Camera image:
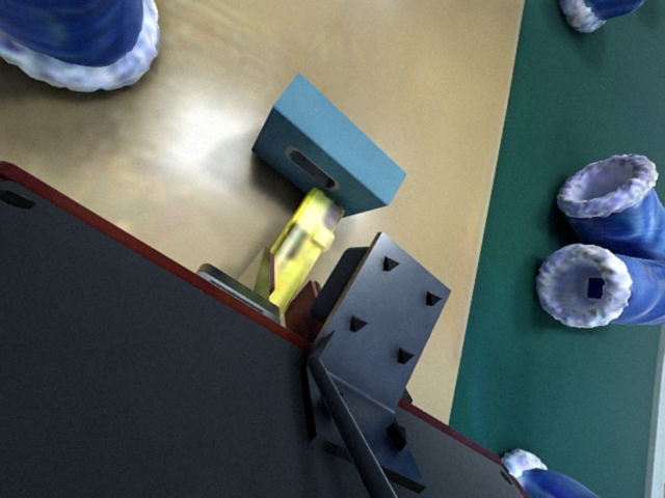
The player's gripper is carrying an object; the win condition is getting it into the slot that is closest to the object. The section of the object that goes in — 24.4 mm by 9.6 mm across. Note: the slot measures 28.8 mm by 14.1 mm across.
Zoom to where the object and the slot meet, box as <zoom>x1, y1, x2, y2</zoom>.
<zoom>220, 100, 430, 310</zoom>
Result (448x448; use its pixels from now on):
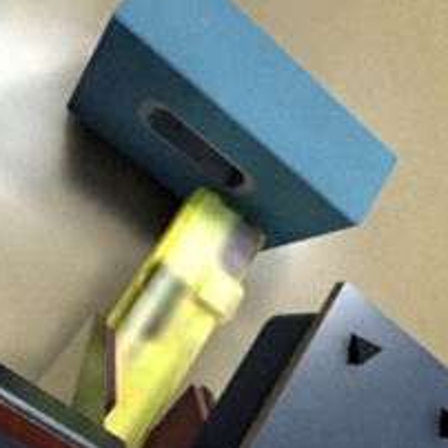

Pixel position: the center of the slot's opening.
[196, 150]

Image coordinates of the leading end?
[232, 211]

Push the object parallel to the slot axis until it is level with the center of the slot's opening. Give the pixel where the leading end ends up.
[236, 205]

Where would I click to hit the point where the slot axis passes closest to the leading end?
[191, 157]

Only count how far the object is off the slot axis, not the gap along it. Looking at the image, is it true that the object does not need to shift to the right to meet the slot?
Yes

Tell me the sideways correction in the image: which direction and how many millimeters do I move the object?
Left, 17 mm

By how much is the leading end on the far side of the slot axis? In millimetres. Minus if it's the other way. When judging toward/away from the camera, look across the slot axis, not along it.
+15

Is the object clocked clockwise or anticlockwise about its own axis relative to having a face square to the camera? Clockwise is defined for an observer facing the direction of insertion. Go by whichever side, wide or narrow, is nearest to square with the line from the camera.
clockwise

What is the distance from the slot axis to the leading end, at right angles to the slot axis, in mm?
22
